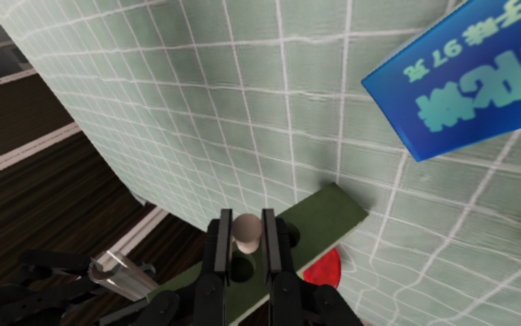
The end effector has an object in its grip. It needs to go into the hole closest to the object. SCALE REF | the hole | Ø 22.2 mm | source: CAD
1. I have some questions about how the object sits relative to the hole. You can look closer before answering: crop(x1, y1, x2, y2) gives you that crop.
crop(190, 200, 300, 310)
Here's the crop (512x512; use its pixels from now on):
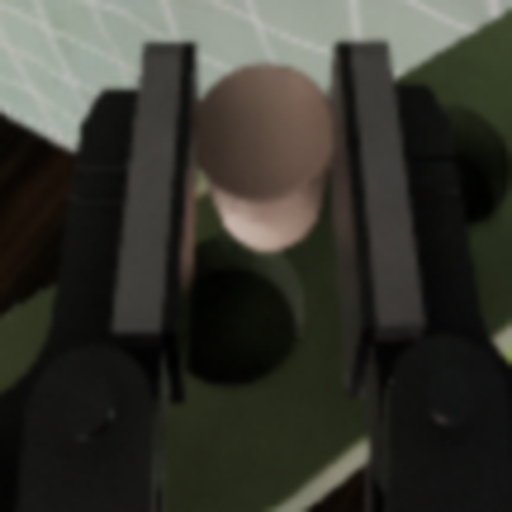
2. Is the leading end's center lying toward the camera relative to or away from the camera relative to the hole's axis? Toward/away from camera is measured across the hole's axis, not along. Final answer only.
away
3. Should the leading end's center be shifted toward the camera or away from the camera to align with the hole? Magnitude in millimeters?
toward, 12 mm
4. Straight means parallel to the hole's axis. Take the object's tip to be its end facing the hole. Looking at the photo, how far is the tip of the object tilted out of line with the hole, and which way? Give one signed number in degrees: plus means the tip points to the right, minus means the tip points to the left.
4°
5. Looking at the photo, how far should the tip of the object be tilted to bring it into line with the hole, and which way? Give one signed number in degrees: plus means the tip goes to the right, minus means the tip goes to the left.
-4°
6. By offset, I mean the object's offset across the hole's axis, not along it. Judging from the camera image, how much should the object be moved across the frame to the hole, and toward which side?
5 mm toward the left
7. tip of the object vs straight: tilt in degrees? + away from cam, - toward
+3°
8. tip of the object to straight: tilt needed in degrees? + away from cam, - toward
-3°
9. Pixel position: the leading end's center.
[270, 198]
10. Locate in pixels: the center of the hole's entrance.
[232, 306]
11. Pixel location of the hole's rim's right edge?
[303, 310]
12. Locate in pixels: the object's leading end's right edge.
[321, 199]
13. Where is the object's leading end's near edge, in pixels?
[266, 251]
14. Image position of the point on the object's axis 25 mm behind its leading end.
[263, 133]
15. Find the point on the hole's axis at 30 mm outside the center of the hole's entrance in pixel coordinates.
[235, 233]
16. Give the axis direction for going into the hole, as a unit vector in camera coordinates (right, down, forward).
[-0.08, 0.67, 0.74]
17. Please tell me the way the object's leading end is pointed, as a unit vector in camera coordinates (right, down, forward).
[-0.01, 0.63, 0.77]
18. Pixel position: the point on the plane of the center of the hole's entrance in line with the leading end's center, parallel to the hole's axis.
[267, 228]
